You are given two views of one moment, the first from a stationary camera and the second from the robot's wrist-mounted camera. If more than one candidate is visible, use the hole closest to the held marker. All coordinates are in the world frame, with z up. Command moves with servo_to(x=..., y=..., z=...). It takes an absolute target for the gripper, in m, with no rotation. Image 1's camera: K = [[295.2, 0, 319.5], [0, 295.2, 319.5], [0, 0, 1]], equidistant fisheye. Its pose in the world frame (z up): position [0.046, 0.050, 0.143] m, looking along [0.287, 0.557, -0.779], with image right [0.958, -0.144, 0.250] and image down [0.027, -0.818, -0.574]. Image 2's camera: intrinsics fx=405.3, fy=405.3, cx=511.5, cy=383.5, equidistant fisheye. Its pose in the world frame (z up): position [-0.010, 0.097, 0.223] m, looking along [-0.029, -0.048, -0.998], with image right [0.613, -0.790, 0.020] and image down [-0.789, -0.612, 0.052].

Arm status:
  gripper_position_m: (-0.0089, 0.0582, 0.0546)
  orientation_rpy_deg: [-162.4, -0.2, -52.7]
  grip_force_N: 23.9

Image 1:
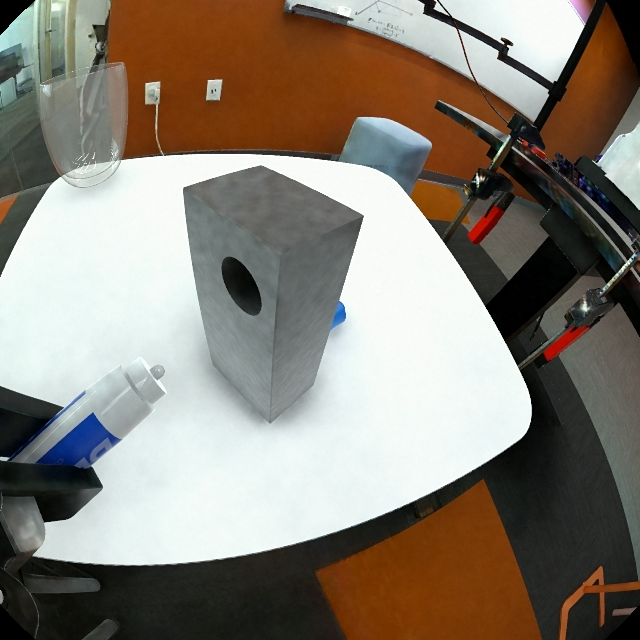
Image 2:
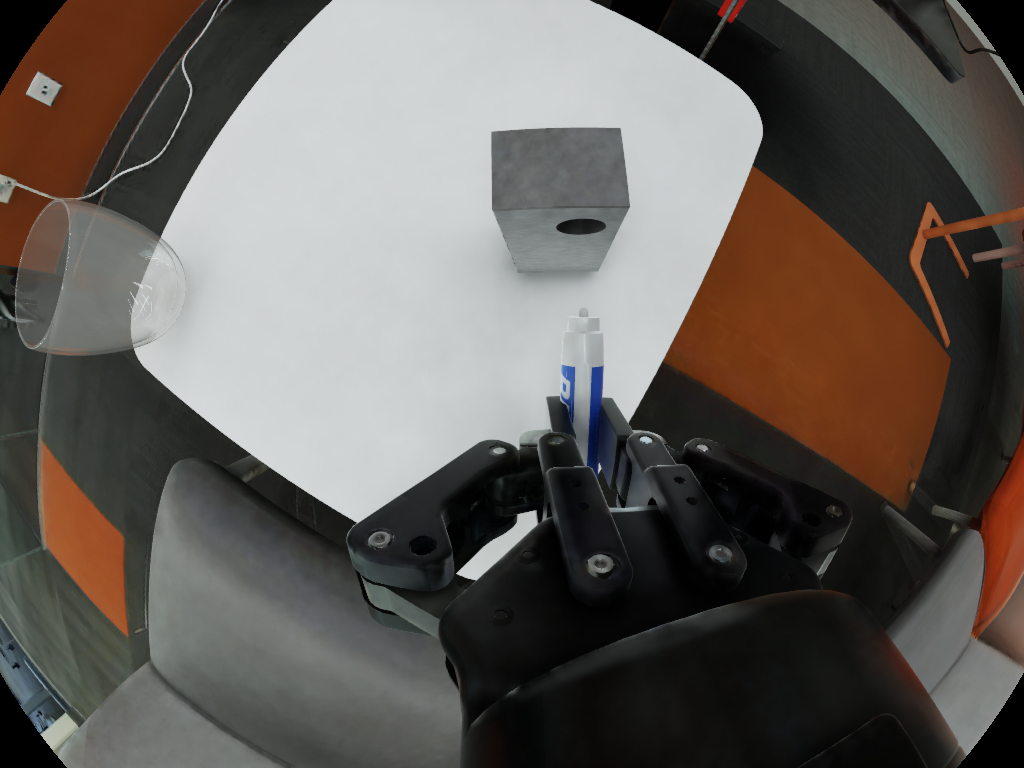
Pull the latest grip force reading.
23.9 N
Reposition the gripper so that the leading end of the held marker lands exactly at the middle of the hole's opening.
servo_to(x=0.0123, y=0.0779, z=0.0661)
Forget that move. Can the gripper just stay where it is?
servo_to(x=-0.0089, y=0.0582, z=0.0546)
